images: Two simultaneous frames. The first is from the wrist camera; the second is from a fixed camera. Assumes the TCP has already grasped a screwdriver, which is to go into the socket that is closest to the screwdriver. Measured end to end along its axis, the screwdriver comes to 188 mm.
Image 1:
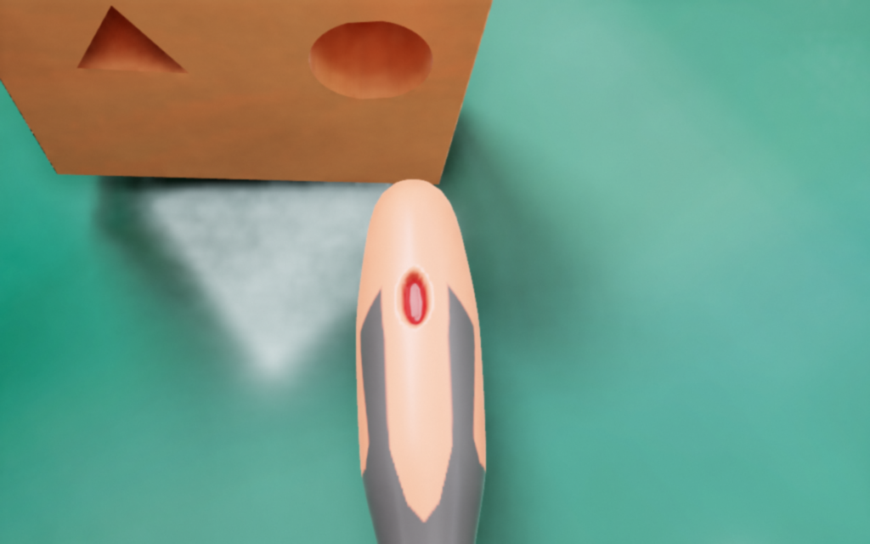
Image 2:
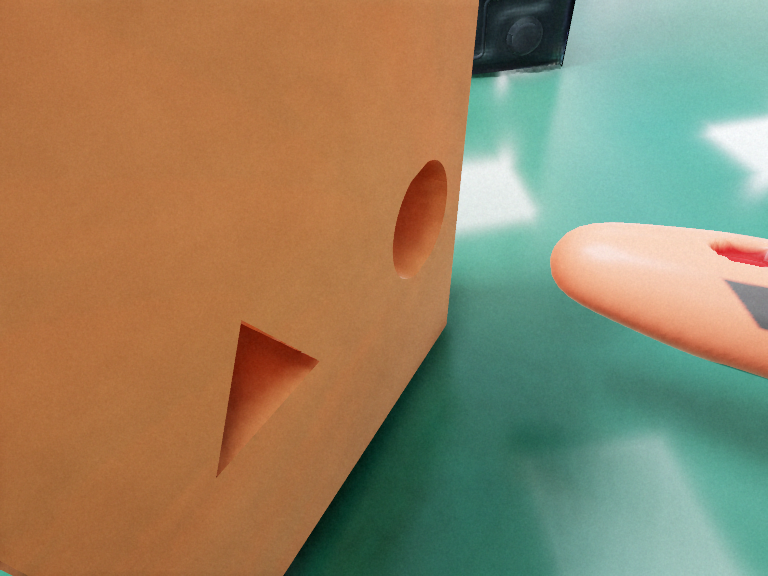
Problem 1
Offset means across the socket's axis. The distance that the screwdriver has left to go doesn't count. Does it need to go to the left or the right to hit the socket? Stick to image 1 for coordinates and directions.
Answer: left

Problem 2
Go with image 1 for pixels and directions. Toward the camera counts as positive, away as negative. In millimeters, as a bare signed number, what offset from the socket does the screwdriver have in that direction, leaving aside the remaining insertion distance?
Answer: -5.5

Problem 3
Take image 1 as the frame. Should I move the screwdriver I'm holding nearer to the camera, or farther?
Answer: I should move it nearer.

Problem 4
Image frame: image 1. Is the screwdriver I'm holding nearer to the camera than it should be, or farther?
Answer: It's farther than it should be.
